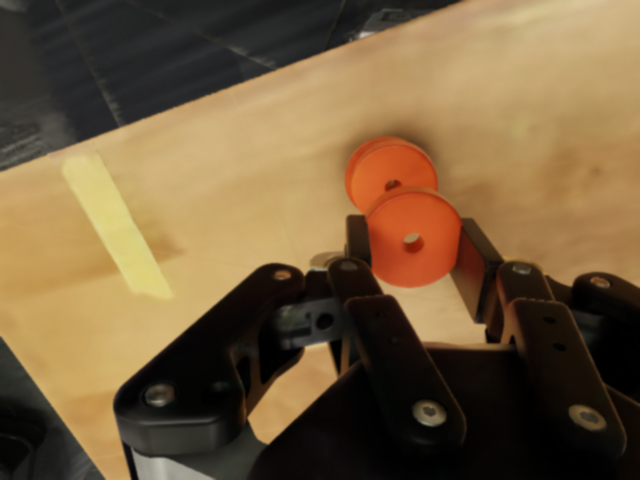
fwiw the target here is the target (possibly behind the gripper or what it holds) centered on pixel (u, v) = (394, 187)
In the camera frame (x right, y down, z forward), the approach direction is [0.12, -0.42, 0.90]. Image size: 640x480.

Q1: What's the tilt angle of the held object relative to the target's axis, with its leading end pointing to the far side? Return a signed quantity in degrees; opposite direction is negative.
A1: 2

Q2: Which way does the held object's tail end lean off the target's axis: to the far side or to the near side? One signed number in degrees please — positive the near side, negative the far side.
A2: 2

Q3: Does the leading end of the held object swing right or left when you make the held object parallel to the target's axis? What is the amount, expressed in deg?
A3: right, 5°

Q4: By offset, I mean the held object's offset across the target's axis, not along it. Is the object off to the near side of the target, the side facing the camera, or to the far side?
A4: far

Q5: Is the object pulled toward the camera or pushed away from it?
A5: pushed

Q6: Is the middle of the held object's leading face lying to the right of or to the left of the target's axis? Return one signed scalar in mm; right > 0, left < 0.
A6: 3.6
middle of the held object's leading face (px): x=408, y=232
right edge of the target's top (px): x=438, y=181
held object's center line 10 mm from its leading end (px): x=412, y=242
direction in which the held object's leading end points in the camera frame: [0.03, -0.37, 0.93]
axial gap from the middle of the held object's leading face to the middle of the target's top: 30.3 mm
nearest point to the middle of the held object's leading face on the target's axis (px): x=396, y=213
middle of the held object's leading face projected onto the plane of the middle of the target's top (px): x=404, y=204
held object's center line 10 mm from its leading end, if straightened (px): x=409, y=243
